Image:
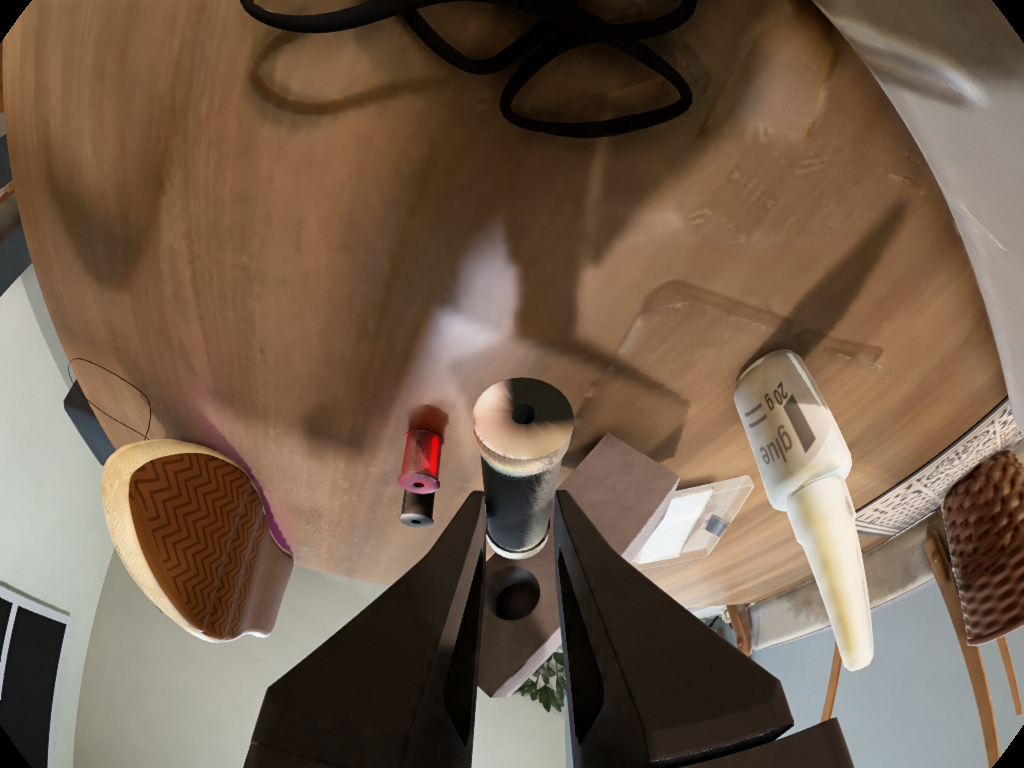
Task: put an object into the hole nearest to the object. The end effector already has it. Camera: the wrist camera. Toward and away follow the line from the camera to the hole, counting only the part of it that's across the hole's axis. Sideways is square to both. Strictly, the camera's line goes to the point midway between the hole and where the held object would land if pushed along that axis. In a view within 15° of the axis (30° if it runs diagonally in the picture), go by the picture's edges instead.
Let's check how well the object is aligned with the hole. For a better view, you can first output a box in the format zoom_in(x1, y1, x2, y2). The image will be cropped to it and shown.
zoom_in(330, 330, 650, 650)
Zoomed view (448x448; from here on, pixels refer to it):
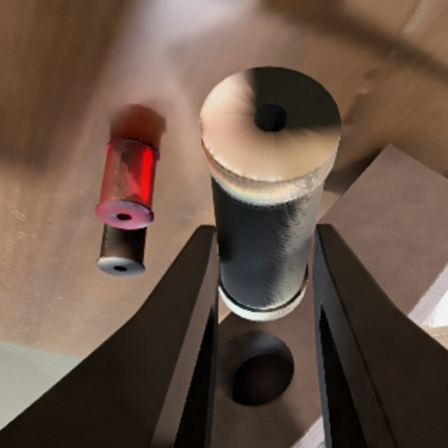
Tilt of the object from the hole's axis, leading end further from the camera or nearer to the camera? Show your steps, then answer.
Leading end at [262, 281]
50 mm back along its center line: [268, 163]
If it were straight, that would be at [220, 164]
The difference has a component of 16.8 px nearer to the camera
At about 5.24 px/mm, that's 16.8 / 5.24 = 3.2 mm
Its rear end leans asin(3.2 / 50) = 4° that way, so its leading end points further from the camera
So: further
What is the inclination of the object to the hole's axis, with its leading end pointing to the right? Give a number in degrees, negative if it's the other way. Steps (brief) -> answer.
Leading end at [262, 281]
50 mm back along its center line: [268, 163]
If it were straight, that would be at [220, 164]
The difference has a component of 43.6 px to the right
At about 6.28 px/mm, that's 43.6 / 6.28 = 6.9 mm
Its rear end leans asin(6.9 / 50) = 8° that way, so its leading end points to the left
So: -8
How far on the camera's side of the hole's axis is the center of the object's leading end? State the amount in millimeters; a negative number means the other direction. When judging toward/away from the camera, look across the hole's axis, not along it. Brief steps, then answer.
Leading end at [262, 281], hole at [254, 367]
Gap along the axis ≈ 28.9 mm
Pushed straight in, it lands at [276, 319]
Its miss has a component of 34.9 px further from the camera
Scale that way ≈ 3.47 px/mm
Offset = 34.9 / 3.47 = 10.1 mm
So: -10.1
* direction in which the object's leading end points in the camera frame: [-0.01, 0.66, 0.75]
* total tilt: 9 degrees
